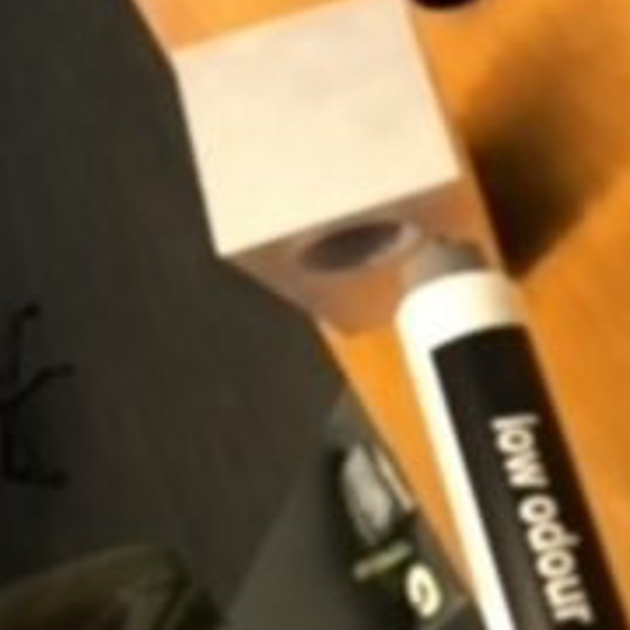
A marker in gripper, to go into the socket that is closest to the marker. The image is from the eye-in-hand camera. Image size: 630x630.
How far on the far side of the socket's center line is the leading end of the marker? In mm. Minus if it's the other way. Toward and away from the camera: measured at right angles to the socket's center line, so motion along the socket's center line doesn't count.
-2
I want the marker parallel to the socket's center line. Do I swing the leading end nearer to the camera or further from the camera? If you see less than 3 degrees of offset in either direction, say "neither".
Nearer
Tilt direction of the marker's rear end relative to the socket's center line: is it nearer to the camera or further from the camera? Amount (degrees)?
Nearer, 6 degrees
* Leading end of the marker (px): [435, 237]
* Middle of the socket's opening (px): [359, 247]
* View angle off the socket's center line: 70 degrees
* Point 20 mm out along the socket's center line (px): [392, 367]
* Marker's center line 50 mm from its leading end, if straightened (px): [532, 555]
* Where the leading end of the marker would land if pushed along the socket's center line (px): [431, 222]
